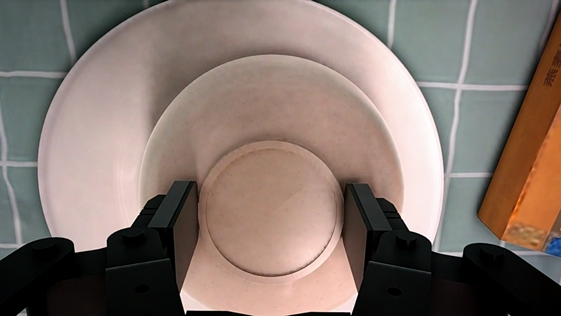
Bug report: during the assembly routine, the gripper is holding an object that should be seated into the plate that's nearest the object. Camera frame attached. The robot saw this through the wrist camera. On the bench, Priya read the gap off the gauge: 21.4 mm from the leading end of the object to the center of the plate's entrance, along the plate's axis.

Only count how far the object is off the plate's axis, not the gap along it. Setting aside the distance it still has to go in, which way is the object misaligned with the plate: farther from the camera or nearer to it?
Nearer
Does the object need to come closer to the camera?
No.
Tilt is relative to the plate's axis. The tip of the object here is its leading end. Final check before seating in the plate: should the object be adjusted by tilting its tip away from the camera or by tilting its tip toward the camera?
It should be adjusted by tilting its tip 12° toward the camera.
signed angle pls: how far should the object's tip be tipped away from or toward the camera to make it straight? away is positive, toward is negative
-12°
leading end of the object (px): (272, 184)
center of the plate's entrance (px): (245, 200)
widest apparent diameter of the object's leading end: 255 px
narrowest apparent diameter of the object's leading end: 250 px
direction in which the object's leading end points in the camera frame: [-0.01, -0.11, 0.99]
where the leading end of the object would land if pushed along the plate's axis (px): (272, 169)
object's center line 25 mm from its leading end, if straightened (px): (272, 207)
